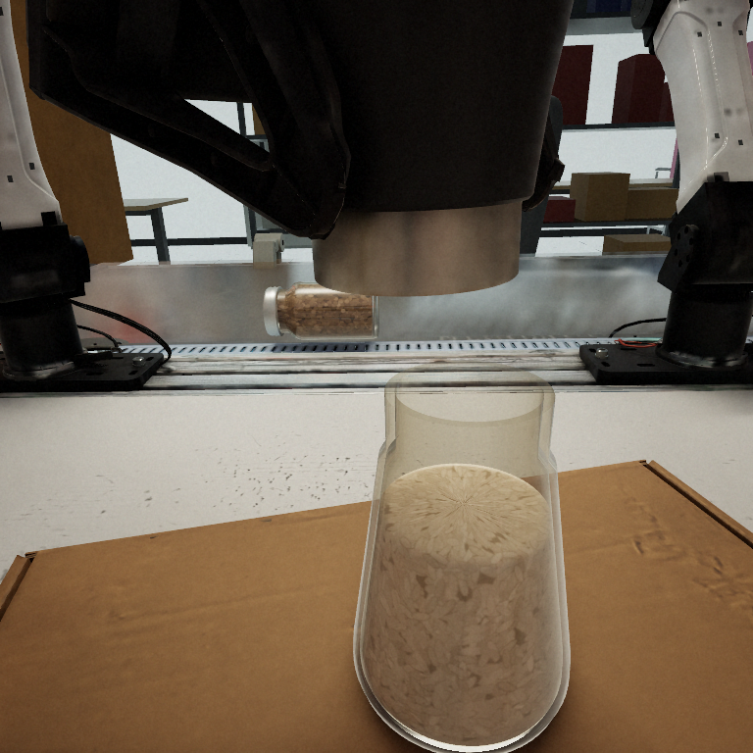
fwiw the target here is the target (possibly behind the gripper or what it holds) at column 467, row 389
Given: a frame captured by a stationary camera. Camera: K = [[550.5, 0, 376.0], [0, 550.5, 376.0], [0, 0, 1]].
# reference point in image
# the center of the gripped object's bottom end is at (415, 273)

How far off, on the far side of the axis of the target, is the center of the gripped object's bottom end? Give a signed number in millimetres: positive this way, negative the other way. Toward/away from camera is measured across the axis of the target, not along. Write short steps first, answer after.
Bottom at (415, 273), target at (467, 389)
Gap along the axis ≈ 26.7 mm
Pushed straight on, it lands at (415, 379)
Its miss has a component of 8.7 px further from the camera
Scale that way ≈ 1.56 px/mm
Offset = 8.7 / 1.56 = 5.6 mm
So: 5.6
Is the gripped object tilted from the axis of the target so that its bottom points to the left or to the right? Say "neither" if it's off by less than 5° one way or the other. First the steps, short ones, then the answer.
Bottom at (415, 273)
50 mm back along its center line: (410, 23)
If it were straight, that would be at (414, 23)
The difference has a component of 4.2 px to the left
At about 5.02 px/mm, that's 4.2 / 5.02 = 0.8 mm
Its rear end leans asin(0.8 / 50) = 1° that way, so its bottom points to the right
So: neither
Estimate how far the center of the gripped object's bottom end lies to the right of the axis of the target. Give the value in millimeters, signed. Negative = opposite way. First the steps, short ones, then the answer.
Bottom at (415, 273), target at (467, 389)
Gap along the axis ≈ 26.7 mm
Pushed straight on, it lands at (415, 379)
Its miss has a component of 52.8 px to the left
Scale that way ≈ 4.11 px/mm
Offset = 52.8 / 4.11 = 12.8 mm
So: -12.8
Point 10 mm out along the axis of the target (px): (469, 349)
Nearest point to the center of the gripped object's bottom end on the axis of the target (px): (471, 277)
